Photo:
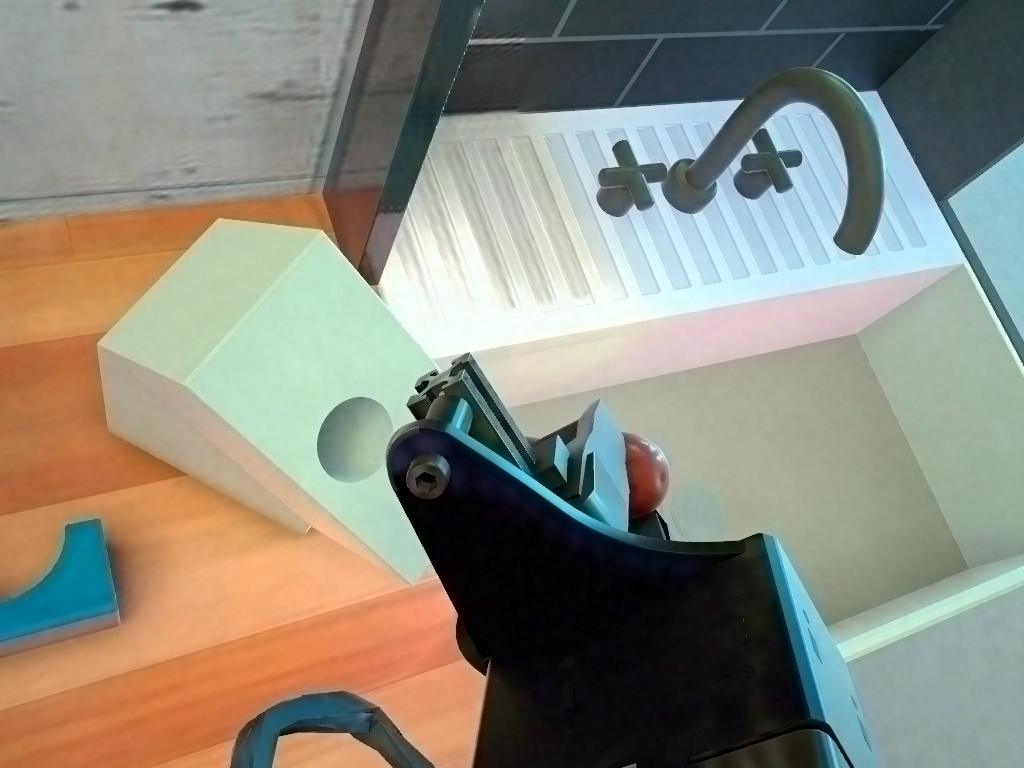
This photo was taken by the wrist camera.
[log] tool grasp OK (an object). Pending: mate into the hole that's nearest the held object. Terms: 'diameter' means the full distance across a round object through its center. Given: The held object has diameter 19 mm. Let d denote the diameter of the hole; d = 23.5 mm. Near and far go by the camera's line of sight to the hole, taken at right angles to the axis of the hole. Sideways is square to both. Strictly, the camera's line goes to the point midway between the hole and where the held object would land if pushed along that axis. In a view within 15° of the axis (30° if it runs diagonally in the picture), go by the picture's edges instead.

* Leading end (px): (405, 455)
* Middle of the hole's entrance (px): (356, 440)
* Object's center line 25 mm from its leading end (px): (482, 463)
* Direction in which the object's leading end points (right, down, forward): [-0.79, -0.02, 0.61]
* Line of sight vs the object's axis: 46 deg
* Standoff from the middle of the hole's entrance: 20.6 mm
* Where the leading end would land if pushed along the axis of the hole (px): (362, 437)

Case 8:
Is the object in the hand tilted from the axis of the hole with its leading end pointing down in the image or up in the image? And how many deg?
12 deg down

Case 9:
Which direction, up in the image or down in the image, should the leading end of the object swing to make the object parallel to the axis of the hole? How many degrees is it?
12 deg up

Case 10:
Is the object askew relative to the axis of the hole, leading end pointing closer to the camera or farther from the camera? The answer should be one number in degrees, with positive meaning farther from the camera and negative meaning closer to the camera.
-7

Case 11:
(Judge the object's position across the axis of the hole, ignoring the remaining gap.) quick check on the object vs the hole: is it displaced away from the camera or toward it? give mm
away from the camera, 1.4 mm
